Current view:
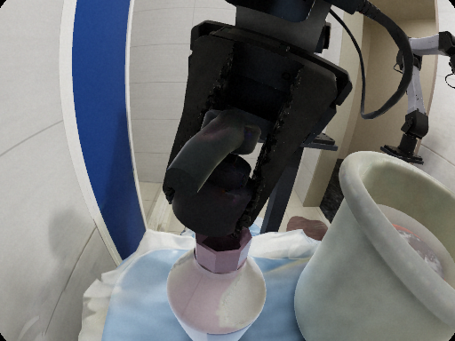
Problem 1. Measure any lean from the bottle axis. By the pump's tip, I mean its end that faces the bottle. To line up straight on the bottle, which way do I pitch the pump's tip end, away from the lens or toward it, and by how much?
Away from the lens, 2°

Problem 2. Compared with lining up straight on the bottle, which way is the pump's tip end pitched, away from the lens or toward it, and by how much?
Toward the lens, 2°

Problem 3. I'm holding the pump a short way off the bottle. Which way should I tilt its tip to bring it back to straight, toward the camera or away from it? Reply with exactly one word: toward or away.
away

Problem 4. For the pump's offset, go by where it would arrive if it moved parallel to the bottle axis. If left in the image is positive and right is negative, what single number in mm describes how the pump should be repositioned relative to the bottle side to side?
-7.3 mm

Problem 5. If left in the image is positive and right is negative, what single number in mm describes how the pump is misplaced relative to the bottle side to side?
+7.3 mm

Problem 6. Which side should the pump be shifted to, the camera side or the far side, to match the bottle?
The camera side, 5.9 mm.

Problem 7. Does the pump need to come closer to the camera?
Yes.

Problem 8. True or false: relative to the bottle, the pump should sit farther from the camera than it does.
False

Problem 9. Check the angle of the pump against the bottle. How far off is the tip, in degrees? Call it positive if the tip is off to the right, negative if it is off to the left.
-14°

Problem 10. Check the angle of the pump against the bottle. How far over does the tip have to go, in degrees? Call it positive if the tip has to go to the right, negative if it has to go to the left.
+14°
